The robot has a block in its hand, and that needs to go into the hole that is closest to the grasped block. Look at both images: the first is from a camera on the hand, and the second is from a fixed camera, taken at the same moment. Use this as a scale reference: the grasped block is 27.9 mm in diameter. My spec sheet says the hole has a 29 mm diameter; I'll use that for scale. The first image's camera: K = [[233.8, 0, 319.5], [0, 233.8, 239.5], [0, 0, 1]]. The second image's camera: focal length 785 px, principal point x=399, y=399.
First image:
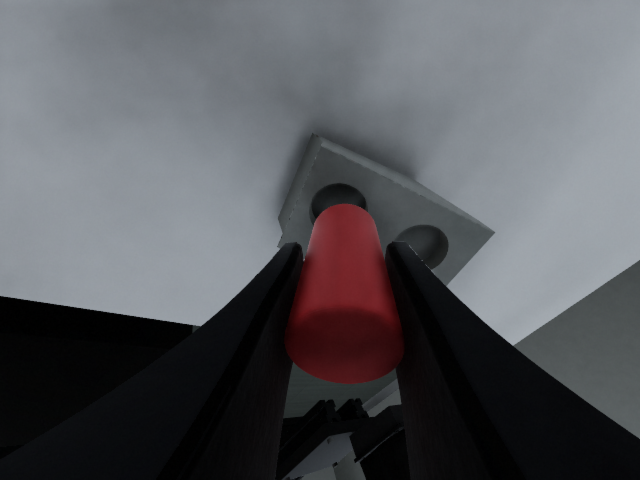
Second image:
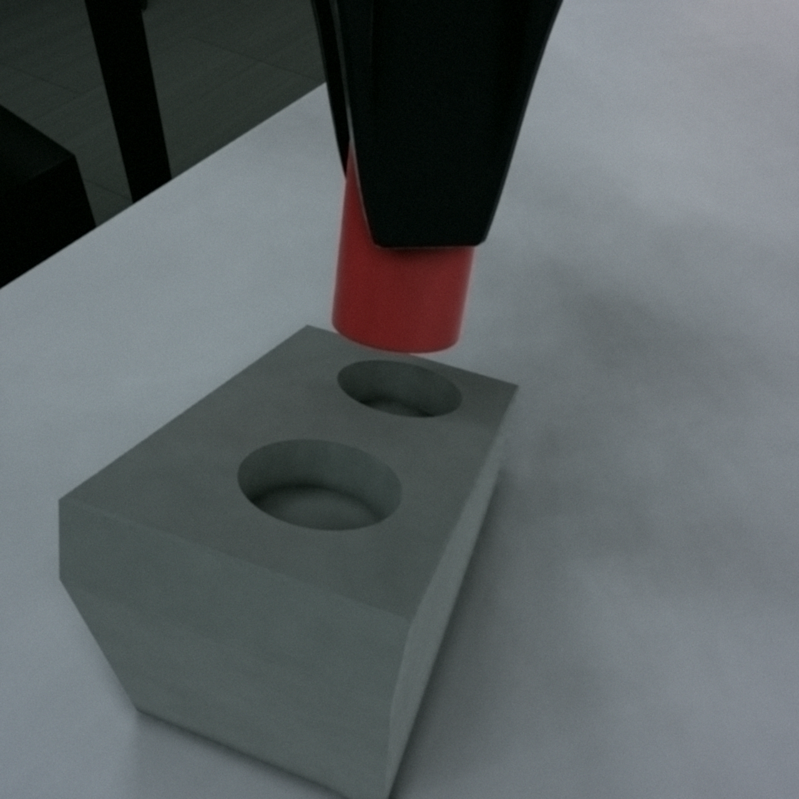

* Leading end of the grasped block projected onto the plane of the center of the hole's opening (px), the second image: x=384, y=390
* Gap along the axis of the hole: 15 mm
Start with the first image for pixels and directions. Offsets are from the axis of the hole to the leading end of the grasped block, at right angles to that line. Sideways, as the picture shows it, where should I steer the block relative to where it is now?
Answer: Further left
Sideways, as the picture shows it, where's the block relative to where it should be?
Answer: Too far right
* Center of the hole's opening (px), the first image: x=338, y=212
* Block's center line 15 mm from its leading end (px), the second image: x=404, y=262
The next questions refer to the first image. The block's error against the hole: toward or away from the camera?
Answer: Away
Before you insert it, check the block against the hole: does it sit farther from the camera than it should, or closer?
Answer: Farther
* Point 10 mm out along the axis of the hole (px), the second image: x=408, y=346
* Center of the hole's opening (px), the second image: x=400, y=386
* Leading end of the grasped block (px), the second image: x=395, y=330
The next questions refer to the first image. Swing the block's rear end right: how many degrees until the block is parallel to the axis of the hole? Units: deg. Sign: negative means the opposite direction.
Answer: 1
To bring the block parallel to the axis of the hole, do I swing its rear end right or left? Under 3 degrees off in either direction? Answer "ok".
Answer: ok
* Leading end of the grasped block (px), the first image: x=344, y=232
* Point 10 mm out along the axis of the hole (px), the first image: x=338, y=220
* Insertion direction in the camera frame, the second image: [-0.18, 0.89, 0.43]
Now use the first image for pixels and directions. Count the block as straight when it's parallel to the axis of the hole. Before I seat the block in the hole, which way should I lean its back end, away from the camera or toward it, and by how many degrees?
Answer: Toward the camera, by 2 degrees.
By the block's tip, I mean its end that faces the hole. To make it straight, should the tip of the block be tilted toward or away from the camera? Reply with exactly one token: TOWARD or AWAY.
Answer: AWAY
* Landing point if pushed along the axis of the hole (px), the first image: x=343, y=220
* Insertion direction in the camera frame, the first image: [0.08, -0.45, 0.89]
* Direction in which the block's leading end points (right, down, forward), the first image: [0.10, -0.48, 0.87]
